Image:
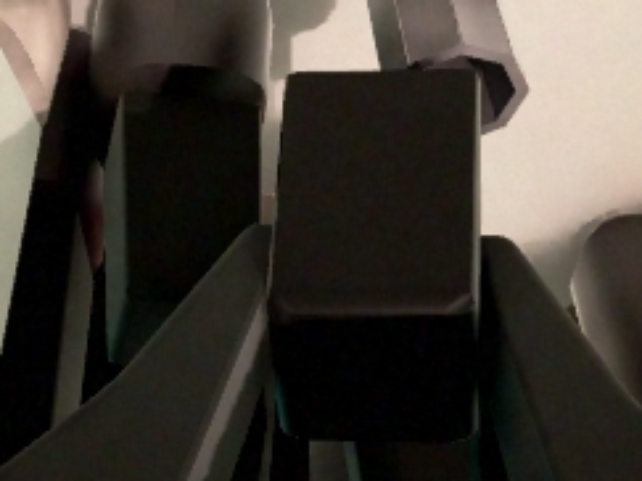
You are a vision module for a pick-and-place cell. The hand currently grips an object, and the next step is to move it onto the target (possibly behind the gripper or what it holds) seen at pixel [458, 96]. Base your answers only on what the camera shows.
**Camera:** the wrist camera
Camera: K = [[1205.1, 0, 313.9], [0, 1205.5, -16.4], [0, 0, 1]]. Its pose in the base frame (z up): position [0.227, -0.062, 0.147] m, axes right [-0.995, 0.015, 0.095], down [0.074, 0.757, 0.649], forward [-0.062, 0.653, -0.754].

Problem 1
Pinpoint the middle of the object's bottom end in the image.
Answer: (385, 150)

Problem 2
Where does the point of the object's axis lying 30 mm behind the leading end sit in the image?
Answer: (374, 369)

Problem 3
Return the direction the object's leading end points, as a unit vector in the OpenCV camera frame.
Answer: [0.08, -0.47, 0.88]

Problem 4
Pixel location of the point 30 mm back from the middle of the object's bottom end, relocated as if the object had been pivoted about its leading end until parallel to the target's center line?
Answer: (434, 418)

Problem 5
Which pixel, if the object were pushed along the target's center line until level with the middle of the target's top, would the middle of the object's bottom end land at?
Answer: (379, 121)

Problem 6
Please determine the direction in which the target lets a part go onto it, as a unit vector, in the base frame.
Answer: [0.00, 0.00, -1.00]

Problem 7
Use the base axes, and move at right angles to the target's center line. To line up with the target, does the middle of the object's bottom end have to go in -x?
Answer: Yes

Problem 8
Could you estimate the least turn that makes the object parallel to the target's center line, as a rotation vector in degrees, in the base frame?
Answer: [-13, -10, 0]

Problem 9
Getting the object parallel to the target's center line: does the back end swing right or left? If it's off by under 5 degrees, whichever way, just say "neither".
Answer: Right

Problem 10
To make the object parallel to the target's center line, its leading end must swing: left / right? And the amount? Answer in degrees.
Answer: Left, 7 degrees

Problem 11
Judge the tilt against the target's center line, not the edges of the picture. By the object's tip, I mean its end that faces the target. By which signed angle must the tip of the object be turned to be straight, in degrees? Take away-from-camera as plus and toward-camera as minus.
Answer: -14°

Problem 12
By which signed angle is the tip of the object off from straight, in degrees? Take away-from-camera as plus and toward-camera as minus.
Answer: +14°

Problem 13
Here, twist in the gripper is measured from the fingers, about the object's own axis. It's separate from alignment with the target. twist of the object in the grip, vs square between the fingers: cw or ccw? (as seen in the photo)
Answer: ccw

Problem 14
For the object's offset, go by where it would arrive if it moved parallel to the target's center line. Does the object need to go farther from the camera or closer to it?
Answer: Closer to the camera, by 1.2 mm.

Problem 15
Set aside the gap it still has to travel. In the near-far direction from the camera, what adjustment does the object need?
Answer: Move it nearer the camera.

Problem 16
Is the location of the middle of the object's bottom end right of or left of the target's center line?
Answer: Left

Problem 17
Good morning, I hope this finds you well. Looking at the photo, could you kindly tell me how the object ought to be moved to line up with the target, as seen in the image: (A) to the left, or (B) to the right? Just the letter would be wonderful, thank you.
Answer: B
